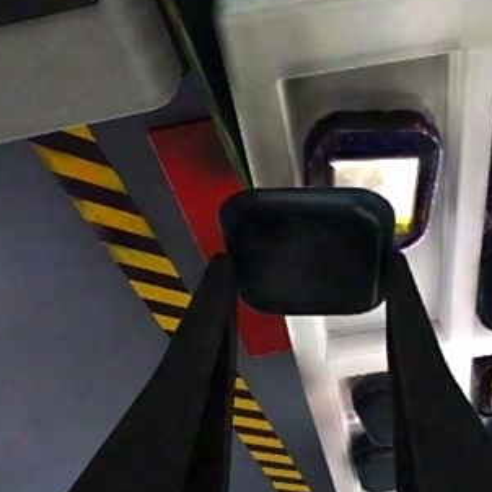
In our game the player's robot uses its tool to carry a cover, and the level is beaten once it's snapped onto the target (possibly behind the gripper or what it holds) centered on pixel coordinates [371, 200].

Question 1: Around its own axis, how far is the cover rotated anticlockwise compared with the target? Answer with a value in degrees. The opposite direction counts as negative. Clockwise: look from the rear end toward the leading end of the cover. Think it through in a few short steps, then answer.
Across its leading end, its midline runs from [227, 257] to [392, 255]
Matched to the target, that would run from [227, 255] to [392, 256]
So it's rolled about 2° anticlockwise
=> 2
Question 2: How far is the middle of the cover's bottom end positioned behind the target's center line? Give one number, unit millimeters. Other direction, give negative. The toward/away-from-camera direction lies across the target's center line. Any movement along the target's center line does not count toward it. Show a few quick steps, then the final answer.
Leading end at [310, 256], target at [371, 200]
Gap along the axis ≈ 32.9 mm
Pushed straight on, it lands at [301, 171]
Its miss has a component of 40.6 px toward the viewer
Scale that way ≈ 2.84 px/mm
Offset = 40.6 / 2.84 = 14.3 mm
=> -14.3
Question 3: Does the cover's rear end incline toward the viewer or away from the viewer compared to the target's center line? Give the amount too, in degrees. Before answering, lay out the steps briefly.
If it were straight, the cover would be seen about 44° from end-on
It's seen about 52° from end-on
Its rear end leans 52 - 44 = 8° away from the viewer, so its leading end points toward the viewer
=> Away, 8°
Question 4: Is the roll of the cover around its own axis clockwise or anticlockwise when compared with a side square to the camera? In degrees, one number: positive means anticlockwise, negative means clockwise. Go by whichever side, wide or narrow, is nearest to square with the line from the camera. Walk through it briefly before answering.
Across its leading end, its midline runs from [227, 257] to [392, 255]
Square to the camera, that would run from [226, 253] to [392, 259]
So it's rolled about 4° anticlockwise
=> 4
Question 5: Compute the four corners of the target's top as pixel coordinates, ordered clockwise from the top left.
[324, 161], [423, 155], [412, 235], [325, 241]
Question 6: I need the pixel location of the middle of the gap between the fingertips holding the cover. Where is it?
[309, 262]
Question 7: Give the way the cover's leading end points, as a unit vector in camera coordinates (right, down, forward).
[0.00, -0.81, 0.59]
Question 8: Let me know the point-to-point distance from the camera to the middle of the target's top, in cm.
17.5 cm
